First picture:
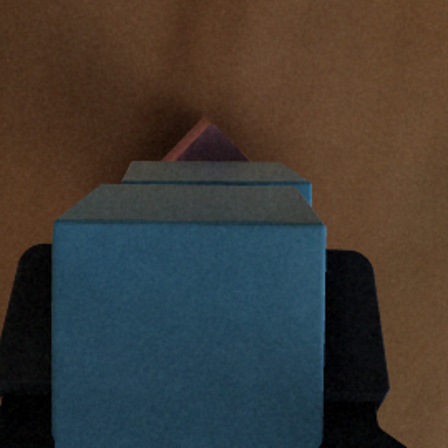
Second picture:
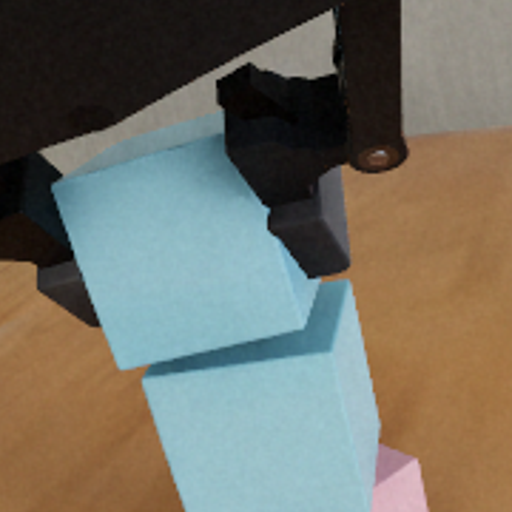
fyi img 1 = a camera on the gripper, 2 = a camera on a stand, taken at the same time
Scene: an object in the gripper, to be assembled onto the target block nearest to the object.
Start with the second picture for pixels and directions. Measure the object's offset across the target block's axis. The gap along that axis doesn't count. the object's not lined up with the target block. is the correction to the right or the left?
to the right

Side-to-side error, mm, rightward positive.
-3 mm
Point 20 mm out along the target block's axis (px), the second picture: (222, 206)
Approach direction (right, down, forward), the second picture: [0.16, 0.90, 0.40]
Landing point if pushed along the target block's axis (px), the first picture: (196, 277)
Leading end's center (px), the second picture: (229, 312)
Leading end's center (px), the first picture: (197, 282)
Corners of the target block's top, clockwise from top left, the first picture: (119, 180), (313, 180), (310, 370), (118, 373)
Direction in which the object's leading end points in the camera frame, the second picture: [0.24, 0.89, 0.39]

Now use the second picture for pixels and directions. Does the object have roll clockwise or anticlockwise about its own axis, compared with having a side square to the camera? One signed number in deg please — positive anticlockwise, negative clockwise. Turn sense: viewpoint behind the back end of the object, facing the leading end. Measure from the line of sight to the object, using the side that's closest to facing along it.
-19
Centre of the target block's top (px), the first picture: (216, 276)

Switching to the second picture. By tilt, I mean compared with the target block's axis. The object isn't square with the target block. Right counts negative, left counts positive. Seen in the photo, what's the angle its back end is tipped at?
4°

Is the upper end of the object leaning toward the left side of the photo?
Yes

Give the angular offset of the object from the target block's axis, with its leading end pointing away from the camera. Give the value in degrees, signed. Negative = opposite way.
-1
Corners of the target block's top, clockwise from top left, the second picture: (187, 302), (350, 277), (333, 351), (138, 378)
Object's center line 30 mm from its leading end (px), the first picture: (187, 357)
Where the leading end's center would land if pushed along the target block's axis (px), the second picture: (233, 327)
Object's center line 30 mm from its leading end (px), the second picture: (170, 135)
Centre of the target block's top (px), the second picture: (251, 324)

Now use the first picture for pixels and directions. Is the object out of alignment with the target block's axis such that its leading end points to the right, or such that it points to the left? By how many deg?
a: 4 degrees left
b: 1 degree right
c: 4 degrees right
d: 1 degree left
c
